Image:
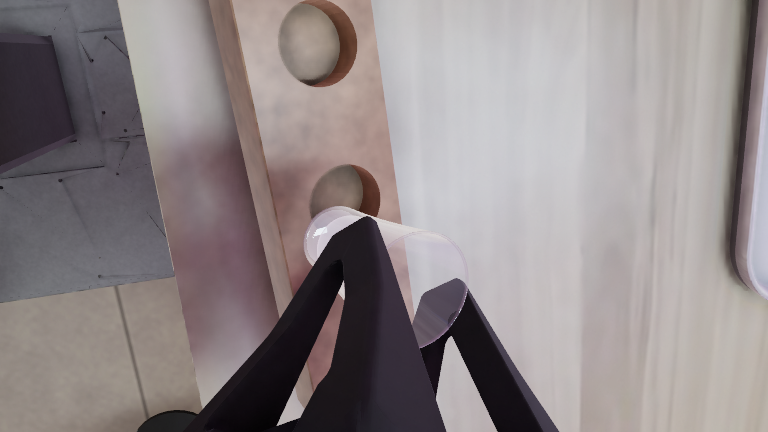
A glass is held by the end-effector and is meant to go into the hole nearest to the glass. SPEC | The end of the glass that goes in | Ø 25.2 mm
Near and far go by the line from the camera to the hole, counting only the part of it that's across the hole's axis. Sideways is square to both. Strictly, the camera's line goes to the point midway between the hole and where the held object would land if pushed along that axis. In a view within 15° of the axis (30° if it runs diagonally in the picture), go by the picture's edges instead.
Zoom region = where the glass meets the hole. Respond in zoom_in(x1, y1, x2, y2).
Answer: zoom_in(240, 120, 510, 390)
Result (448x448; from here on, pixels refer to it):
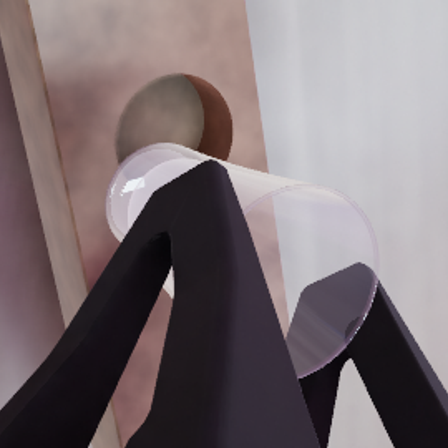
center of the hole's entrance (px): (175, 137)
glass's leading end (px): (156, 197)
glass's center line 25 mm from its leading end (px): (211, 232)
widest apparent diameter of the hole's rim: 129 px
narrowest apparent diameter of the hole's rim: 114 px
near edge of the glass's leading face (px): (110, 173)
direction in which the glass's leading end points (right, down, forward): [-0.48, -0.23, 0.85]
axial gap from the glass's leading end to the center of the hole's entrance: 10.8 mm
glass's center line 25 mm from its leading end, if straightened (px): (210, 231)
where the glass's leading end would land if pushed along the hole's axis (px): (137, 184)
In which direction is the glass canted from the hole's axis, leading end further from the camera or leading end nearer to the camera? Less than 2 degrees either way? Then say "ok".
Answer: ok
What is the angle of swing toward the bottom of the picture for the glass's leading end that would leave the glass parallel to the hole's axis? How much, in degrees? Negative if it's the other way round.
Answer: 0.6
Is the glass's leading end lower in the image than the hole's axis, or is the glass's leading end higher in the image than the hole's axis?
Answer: lower
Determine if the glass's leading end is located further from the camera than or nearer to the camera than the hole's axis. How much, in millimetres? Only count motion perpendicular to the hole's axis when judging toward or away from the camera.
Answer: 2.8 mm nearer
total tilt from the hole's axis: 0.9 degrees
